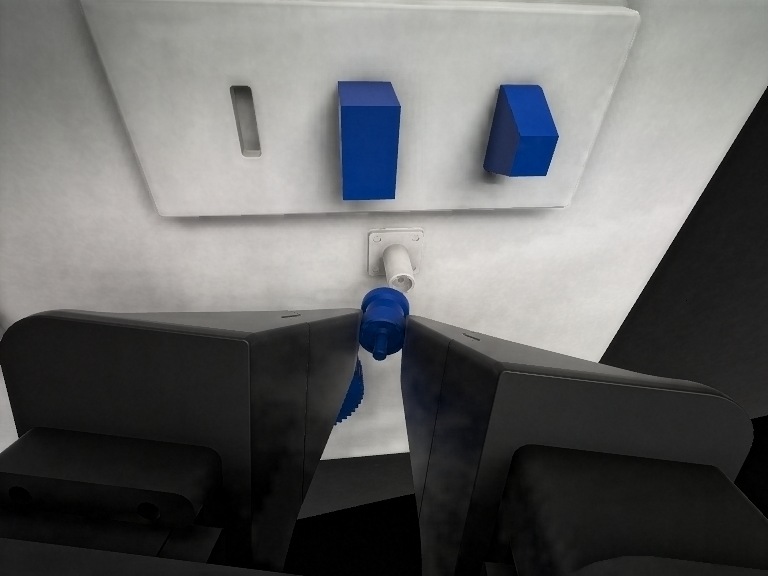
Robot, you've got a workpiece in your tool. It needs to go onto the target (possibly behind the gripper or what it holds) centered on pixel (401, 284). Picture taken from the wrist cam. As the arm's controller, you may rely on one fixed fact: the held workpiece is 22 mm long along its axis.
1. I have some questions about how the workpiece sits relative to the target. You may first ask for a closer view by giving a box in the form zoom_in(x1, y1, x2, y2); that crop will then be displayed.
zoom_in(320, 270, 460, 410)
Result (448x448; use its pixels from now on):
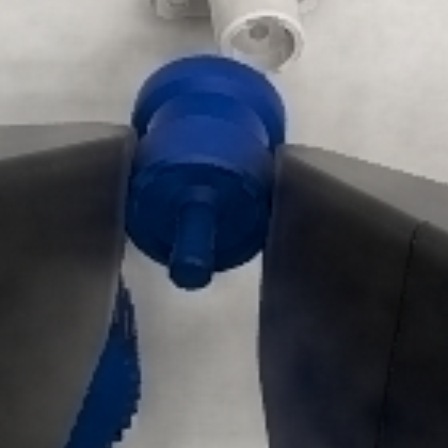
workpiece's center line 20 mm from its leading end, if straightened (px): (238, 286)
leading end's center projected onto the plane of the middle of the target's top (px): (203, 79)
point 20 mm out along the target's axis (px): (297, 205)
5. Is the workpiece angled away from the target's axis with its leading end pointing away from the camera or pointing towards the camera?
away
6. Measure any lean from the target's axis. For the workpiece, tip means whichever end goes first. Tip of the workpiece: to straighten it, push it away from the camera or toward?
Toward
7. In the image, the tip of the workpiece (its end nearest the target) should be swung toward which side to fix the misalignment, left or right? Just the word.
left
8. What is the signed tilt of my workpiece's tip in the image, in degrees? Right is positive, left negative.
10°
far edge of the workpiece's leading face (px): (220, 175)
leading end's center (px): (210, 115)
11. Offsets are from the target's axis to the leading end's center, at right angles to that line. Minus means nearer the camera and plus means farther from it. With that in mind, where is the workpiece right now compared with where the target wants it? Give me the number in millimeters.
+3 mm
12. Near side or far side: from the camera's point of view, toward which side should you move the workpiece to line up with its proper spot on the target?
Near side
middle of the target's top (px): (262, 47)
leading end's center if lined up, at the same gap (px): (270, 83)
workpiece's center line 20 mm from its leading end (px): (191, 262)
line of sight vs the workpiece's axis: 37 degrees
